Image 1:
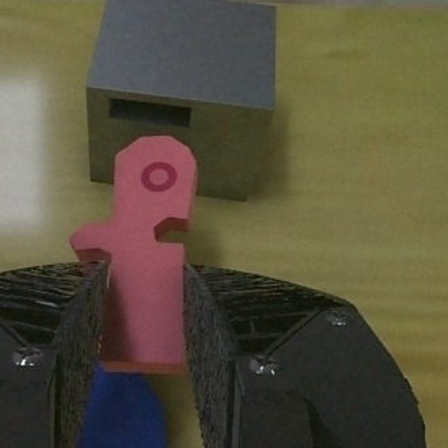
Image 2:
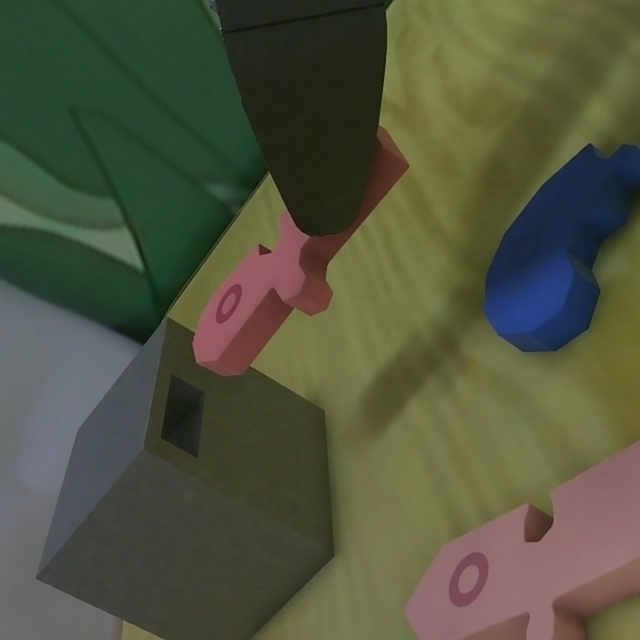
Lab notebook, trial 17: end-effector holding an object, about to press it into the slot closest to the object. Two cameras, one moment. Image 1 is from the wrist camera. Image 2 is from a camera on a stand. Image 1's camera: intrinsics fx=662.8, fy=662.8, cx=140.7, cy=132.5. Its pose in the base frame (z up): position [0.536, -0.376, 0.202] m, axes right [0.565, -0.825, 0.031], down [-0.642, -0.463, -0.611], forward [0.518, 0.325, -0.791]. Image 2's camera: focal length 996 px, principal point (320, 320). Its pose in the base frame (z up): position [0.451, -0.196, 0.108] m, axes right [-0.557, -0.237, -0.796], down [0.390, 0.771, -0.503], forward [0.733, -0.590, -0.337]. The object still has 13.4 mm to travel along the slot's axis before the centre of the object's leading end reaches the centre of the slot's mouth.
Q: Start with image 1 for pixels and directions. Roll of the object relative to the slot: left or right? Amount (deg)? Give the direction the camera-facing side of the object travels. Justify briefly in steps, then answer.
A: Across its leading end, its midline runs from (138, 143) to (177, 142)
Matched to the slot, that would run from (138, 141) to (177, 144)
So it's rolled about 9° left
Answer: 9° left

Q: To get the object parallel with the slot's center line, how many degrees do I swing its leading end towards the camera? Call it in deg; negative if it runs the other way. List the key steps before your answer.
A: If it were straight, the object would be seen about 53° from end-on
It's seen about 54° from end-on
Its back end leans 54 - 53 = 1° farther from the camera, so its leading end points closer to the camera
Answer: -1

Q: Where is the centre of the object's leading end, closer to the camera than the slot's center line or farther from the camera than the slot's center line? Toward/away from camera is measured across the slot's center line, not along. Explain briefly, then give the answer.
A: Image 1: leading end at (157, 143), slot at (149, 112)
Image 2: leading end at (206, 359), slot at (184, 414)
Let g be the gap along the axis, d the offset away from image 1's camera, and s the offset to the right in image 1
s ≈ 3.9 mm
In image 1 it looks 8.4 mm out along the axis: 0.77 g + 0.63 d - 0.01 s = 8.4
In image 2 it looks -4.1 mm across the axis (right is positive): 0.96 d - 0.27 s = -4.1
Solving: g = 13.6 mm, d = -3.2 mm
Answer: Closer

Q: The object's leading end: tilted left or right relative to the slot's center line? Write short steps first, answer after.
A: Leading end at (157, 143)
50 mm back along its center line: (145, 304)
If it were straight, that would be at (134, 302)
The difference has a component of 11.7 px right
At about 4.04 px/mm, that's 11.7 / 4.04 = 2.9 mm
Its back end leans asin(2.9 / 50) = 3° that way, so its leading end points left
Answer: Left

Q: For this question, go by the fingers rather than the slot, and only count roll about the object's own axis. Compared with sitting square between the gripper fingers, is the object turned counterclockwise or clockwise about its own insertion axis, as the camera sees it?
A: Counterclockwise

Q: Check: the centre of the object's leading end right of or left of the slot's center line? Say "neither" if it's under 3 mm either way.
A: Right

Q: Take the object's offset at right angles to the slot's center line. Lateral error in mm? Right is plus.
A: 3.9 mm
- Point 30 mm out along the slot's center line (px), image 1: (136, 194)
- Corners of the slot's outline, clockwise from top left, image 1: (108, 97), (191, 107), (188, 127), (108, 117)
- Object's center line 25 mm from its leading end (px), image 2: (270, 280)
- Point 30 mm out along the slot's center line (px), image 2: (258, 325)
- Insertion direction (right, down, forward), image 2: [-0.60, 0.70, 0.39]
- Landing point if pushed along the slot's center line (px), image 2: (174, 398)
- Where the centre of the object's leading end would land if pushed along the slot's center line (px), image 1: (162, 108)

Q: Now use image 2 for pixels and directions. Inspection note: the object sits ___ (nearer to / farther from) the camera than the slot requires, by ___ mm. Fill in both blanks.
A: Farther from, 2.9 mm

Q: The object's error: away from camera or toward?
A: Away from the camera.
